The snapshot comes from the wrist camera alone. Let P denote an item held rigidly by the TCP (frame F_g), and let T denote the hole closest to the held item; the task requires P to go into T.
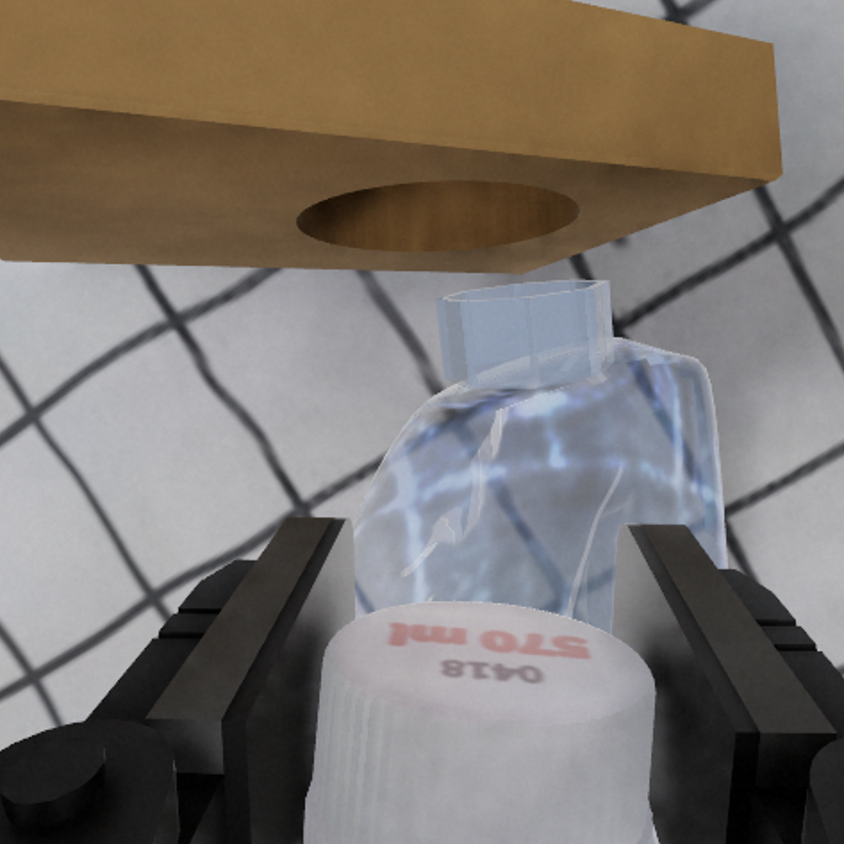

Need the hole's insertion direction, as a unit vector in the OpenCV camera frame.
[-0.05, -1.00, 0.04]
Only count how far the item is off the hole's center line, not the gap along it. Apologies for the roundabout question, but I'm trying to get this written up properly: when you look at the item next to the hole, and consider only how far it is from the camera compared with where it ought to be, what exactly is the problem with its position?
It's too close to the camera
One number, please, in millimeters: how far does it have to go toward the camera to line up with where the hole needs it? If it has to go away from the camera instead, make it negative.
-12.3 mm
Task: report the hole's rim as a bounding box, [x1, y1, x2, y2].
[296, 180, 579, 251]
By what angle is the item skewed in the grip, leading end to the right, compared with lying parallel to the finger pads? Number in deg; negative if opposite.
4
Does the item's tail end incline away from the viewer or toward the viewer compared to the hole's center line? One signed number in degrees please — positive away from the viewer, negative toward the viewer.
1
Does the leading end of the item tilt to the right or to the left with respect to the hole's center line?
right
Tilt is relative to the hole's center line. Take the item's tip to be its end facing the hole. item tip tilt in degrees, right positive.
8
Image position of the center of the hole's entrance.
(439, 223)
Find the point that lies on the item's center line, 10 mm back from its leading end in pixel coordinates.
(481, 752)
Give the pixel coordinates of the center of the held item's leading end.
(489, 646)
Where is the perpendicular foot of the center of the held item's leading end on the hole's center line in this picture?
(460, 609)
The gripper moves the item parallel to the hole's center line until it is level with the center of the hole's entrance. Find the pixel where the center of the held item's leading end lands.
(464, 191)
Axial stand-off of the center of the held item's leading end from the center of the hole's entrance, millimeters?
43.9 mm
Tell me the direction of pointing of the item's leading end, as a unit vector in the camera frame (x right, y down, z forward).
[0.08, -1.00, 0.03]
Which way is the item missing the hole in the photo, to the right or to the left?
It's missing it to the right.
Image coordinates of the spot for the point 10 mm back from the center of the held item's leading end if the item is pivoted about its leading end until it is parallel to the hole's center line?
(495, 753)
